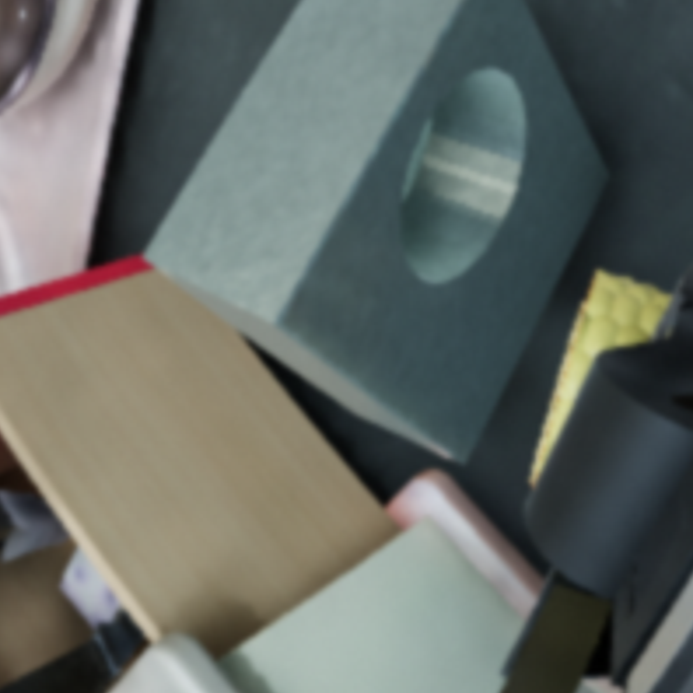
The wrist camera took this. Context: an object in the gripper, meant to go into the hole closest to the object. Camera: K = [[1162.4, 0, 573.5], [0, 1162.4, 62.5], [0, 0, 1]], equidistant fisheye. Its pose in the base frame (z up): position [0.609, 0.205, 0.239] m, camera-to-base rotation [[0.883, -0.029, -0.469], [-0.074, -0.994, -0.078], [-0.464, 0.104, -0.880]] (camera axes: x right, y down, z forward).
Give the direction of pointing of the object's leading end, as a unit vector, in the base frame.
[-0.88, 0.33, 0.35]

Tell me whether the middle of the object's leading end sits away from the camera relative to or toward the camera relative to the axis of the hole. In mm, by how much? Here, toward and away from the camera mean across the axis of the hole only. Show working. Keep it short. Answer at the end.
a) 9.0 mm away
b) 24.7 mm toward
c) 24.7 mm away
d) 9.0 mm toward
Leading end at (556, 392), hole at (467, 177)
Gap along the axis ≈ 40.4 mm
Pushed straight in, it lands at (341, 300)
Its miss has a component of 73.2 px toward the camera
Scale that way ≈ 2.96 px/mm
Offset = 73.2 / 2.96 = 24.7 mm
=> b

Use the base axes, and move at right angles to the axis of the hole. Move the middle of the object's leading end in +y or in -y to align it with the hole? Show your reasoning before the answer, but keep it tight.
Move down in the image ≈ -27.8 mm, along [-0.25, -0.87, 0.42]
Move away from the camera ≈ 24.7 mm, along [-0.11, -0.41, -0.91]
y: -27.8 × -0.87 + 24.7 × -0.41 = 14.1 mm
=> +y

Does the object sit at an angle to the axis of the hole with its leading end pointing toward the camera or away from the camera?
toward

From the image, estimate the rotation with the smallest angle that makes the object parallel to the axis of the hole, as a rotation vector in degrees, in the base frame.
[-5, -19, 5]

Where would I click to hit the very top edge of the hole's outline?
(507, 74)

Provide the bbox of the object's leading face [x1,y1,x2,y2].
[519, 268, 592, 514]

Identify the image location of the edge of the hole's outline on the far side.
(511, 200)

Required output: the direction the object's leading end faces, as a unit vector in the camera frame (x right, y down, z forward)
[-0.96, -0.26, 0.08]
